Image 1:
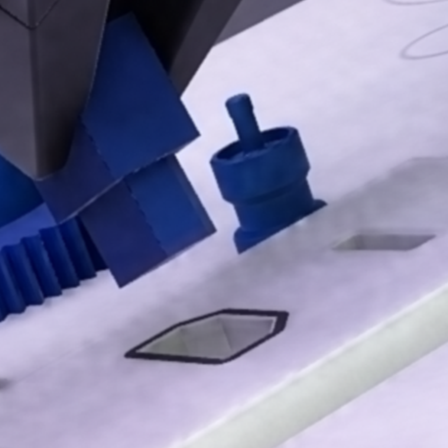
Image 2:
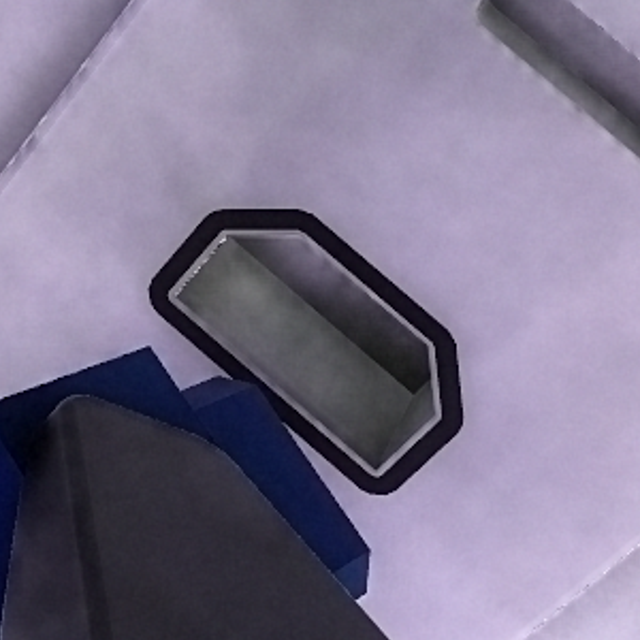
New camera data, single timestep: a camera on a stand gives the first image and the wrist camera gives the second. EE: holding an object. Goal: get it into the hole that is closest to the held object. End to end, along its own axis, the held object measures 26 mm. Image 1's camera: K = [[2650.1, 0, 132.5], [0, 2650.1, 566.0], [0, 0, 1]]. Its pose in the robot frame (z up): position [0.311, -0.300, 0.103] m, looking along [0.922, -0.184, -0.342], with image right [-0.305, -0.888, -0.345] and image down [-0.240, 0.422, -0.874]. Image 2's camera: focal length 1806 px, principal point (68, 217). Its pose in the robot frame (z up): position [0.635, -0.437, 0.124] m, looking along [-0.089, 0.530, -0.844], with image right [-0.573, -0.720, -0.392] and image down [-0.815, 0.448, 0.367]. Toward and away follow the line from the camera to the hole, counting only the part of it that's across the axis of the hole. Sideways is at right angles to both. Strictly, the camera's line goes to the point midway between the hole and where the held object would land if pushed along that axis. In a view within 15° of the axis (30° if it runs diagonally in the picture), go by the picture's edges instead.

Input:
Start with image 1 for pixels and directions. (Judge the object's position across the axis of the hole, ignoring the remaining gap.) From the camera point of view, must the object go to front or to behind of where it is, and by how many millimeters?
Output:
To behind, 5.4 mm
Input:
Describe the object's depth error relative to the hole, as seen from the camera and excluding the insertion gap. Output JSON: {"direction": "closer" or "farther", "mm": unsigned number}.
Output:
{"direction": "closer", "mm": 5.4}
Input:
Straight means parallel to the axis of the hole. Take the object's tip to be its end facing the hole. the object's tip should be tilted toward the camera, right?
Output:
no
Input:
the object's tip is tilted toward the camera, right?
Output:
yes
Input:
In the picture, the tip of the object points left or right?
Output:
right
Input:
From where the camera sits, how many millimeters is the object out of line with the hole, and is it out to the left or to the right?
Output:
1.7 mm, to the left
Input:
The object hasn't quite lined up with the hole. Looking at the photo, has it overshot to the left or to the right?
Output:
It has overshot to the left.
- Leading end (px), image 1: (170, 258)
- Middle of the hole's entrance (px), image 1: (214, 335)
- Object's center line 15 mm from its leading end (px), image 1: (107, 145)
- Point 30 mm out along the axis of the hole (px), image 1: (127, 101)
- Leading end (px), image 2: (271, 497)
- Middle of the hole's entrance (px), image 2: (317, 338)
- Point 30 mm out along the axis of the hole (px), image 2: (167, 569)
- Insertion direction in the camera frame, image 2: [0.39, -0.37, 0.84]
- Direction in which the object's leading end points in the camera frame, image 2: [0.60, -0.15, 0.79]
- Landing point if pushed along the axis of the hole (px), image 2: (322, 411)
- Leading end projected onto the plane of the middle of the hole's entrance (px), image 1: (205, 351)
